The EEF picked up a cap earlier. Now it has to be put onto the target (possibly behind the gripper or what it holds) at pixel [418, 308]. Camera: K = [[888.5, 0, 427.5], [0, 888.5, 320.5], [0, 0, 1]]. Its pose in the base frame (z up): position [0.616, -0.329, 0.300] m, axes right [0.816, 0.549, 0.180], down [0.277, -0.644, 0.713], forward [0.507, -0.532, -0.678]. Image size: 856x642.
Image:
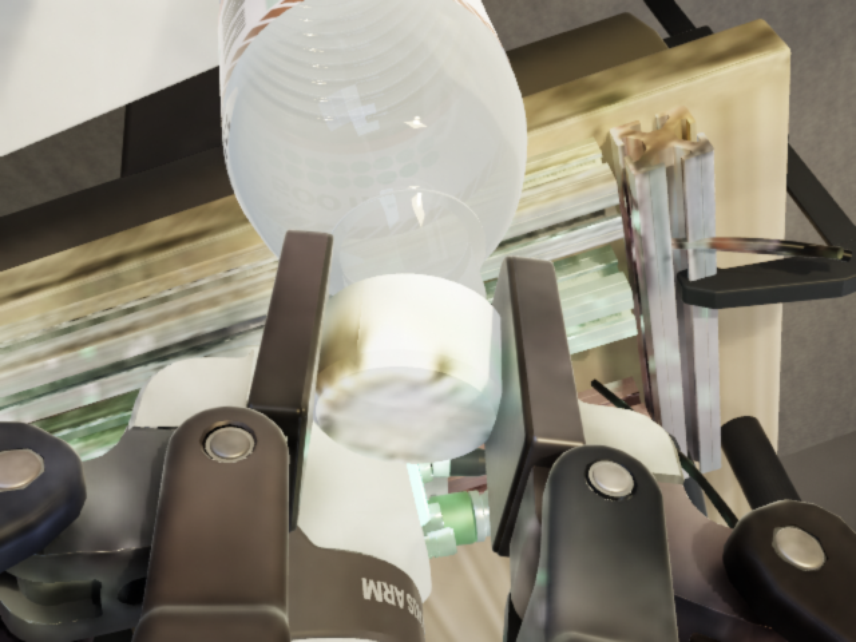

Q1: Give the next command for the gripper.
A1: Swing the cap's rear end 13.3° right and 3.0° toward the camera, pivoting on its leading end. Shift the cap 2 mm right and 16 mm away from the camera. Then guide it straight on.

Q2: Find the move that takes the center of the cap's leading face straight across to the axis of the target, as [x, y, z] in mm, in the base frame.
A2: [12.6, -10.4, 0.0]

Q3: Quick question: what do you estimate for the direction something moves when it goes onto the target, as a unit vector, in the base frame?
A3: [0.00, 0.00, -1.00]

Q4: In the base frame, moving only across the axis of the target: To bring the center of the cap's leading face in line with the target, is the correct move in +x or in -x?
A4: +x
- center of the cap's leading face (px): [411, 336]
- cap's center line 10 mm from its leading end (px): [407, 393]
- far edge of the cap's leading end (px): [425, 389]
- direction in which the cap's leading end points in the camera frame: [0.04, -0.78, 0.62]
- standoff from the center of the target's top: 21 mm
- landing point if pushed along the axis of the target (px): [389, 243]
